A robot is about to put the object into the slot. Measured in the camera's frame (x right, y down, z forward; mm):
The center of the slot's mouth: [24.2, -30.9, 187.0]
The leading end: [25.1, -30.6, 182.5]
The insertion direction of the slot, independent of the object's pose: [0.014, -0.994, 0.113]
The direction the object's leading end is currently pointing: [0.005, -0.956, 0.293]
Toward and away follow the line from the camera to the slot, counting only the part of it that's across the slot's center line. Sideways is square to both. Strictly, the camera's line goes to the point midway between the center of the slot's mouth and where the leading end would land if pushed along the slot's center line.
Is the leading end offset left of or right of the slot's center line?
right
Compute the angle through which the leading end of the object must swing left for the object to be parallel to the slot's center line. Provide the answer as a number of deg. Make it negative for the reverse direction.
-2
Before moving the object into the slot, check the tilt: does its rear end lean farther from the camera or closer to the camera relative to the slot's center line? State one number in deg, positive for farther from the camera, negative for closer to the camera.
-10
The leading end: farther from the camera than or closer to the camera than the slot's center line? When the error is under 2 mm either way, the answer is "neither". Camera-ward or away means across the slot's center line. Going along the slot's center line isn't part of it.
closer
